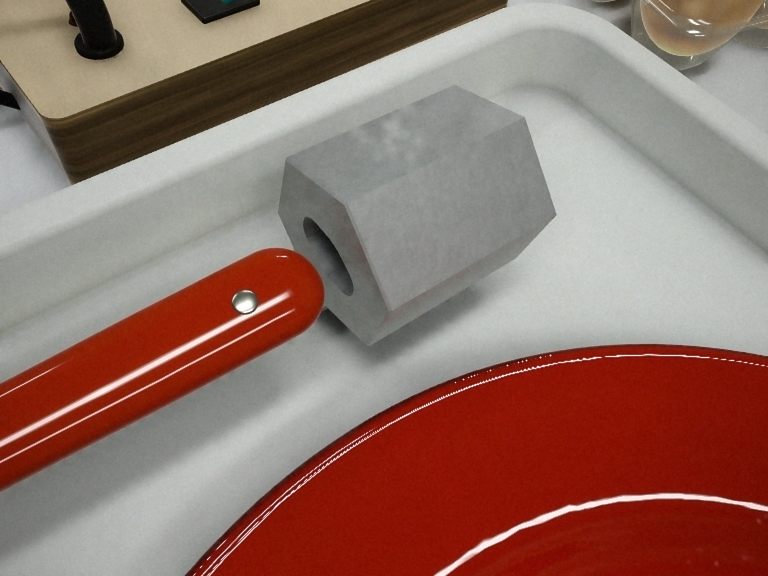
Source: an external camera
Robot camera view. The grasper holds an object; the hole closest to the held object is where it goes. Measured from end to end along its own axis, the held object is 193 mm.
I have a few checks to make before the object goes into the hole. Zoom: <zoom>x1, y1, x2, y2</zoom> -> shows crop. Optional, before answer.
<zoom>20, 100, 470, 550</zoom>
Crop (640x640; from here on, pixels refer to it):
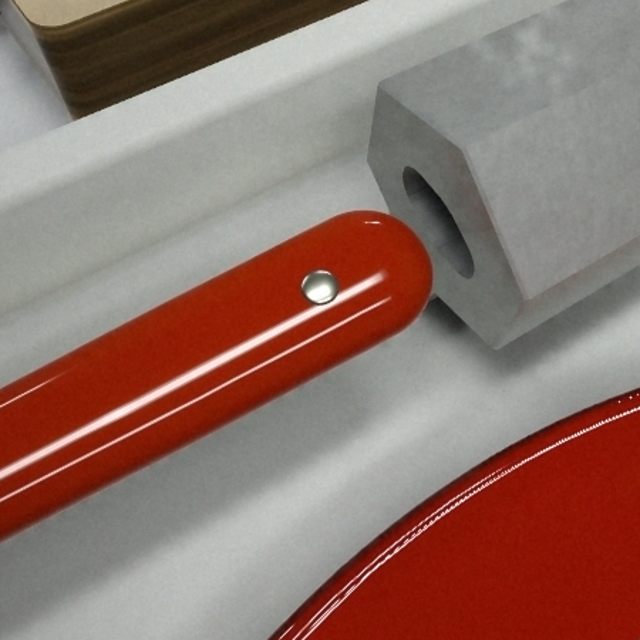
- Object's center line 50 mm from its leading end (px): [72, 426]
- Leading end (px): [422, 245]
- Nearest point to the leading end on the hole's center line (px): [397, 243]
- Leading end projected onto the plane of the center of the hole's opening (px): [464, 223]
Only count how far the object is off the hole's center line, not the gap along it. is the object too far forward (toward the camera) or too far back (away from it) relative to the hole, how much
too far forward, 10 mm
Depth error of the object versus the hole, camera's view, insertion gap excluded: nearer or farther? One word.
nearer
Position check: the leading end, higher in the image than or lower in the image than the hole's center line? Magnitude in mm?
Lower, 2 mm
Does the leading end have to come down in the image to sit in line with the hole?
No
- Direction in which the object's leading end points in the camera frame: [0.80, -0.44, 0.40]
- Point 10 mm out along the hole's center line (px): [382, 251]
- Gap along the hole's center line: 7 mm
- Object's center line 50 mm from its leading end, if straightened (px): [73, 428]
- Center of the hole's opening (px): [437, 223]
